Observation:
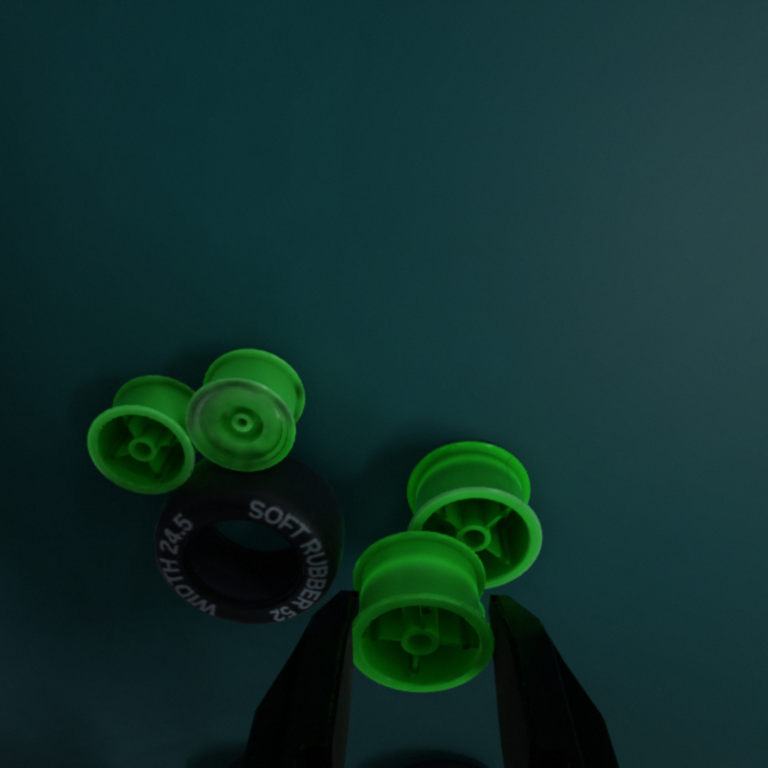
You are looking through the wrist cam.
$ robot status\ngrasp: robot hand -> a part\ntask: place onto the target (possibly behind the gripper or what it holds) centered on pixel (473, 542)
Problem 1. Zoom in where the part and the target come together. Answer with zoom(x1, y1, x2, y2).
zoom(190, 328, 630, 768)
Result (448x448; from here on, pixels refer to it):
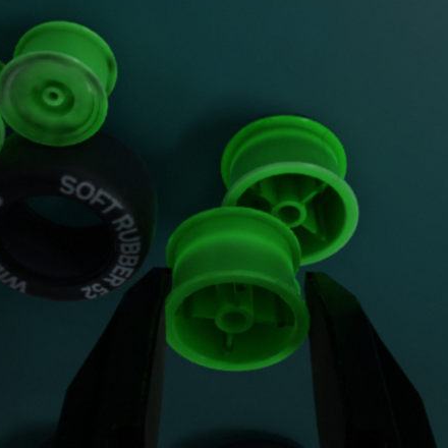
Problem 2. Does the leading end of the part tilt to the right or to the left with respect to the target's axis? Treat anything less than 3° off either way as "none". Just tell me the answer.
none
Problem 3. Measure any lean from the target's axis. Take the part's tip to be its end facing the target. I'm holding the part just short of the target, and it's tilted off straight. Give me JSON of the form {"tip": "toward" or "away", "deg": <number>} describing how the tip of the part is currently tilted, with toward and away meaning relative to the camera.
{"tip": "toward", "deg": 2}
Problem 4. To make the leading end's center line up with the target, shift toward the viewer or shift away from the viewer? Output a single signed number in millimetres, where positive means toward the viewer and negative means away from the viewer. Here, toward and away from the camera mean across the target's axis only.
9.5
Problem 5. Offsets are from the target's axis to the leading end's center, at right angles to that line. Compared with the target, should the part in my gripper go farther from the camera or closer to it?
It should go closer to the camera.
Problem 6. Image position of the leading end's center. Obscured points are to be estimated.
(233, 255)
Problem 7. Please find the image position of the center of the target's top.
(289, 218)
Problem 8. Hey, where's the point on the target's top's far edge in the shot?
(290, 268)
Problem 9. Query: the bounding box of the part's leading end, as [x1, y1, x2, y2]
[165, 205, 300, 300]
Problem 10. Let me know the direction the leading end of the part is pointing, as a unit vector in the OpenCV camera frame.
[0.03, -0.51, 0.86]
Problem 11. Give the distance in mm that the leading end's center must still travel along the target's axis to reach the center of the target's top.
2.2 mm
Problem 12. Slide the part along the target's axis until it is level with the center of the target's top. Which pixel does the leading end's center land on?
(233, 249)
